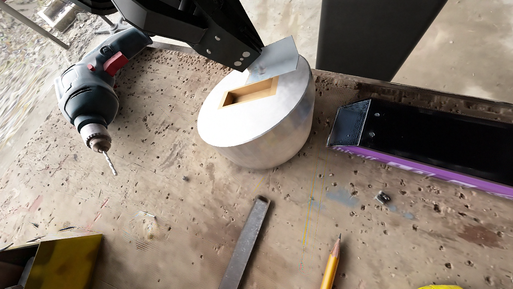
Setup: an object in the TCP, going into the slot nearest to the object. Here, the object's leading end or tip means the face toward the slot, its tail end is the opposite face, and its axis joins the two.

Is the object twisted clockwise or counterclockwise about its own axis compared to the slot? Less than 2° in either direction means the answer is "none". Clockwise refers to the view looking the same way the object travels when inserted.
Clockwise

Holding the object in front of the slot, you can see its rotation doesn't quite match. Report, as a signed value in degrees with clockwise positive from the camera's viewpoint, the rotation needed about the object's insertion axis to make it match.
-4 degrees

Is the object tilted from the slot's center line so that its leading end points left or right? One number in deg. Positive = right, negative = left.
1

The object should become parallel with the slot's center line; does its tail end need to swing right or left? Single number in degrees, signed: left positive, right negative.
-1

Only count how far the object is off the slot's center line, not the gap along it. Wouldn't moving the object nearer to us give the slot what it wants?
No

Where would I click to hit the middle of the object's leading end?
x=270, y=71

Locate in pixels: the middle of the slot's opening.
x=246, y=92

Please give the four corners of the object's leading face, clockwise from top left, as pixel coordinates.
x=250, y=73, x=299, y=56, x=296, y=69, x=244, y=85

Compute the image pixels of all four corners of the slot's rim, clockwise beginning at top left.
x=228, y=91, x=273, y=77, x=269, y=94, x=222, y=106

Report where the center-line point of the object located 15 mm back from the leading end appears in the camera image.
x=262, y=55

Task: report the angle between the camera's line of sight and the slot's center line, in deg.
60°

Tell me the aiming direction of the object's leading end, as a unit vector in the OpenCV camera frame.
[0.49, 0.54, 0.68]

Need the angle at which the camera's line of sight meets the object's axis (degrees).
63°

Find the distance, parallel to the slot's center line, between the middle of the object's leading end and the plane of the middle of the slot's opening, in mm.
13 mm

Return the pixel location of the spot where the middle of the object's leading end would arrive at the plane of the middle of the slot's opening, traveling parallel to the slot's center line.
x=276, y=83
